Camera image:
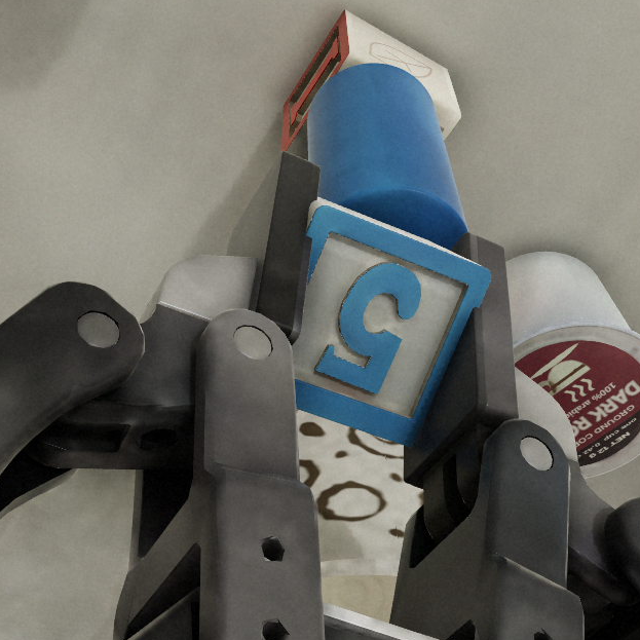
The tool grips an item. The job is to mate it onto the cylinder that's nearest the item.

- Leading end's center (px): x=328, y=293
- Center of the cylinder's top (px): x=391, y=258
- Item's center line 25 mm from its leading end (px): x=362, y=326
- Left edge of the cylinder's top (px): x=310, y=266
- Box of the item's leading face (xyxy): [218, 182, 436, 398]
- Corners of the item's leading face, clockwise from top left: x=284, y=182, x=436, y=243, x=371, y=398, x=218, y=344
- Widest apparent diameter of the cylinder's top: 163 px
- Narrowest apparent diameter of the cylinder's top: 137 px
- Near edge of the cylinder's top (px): x=386, y=186
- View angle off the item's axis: 17°
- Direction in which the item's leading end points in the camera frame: [-0.20, -0.16, 0.97]
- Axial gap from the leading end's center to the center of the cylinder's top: 9 mm
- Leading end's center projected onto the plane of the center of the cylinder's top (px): x=327, y=266
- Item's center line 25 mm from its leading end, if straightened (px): x=333, y=381
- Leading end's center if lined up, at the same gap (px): x=395, y=285

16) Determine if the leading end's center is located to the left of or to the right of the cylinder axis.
Left

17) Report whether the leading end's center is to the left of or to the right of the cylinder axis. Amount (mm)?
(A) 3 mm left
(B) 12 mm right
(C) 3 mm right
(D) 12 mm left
D

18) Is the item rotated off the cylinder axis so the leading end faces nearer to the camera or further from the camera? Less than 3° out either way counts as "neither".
Further

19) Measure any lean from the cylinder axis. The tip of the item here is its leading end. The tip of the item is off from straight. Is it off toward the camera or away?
away

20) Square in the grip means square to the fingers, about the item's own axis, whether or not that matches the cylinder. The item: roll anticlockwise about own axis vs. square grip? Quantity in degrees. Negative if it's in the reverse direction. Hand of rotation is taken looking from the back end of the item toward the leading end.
1
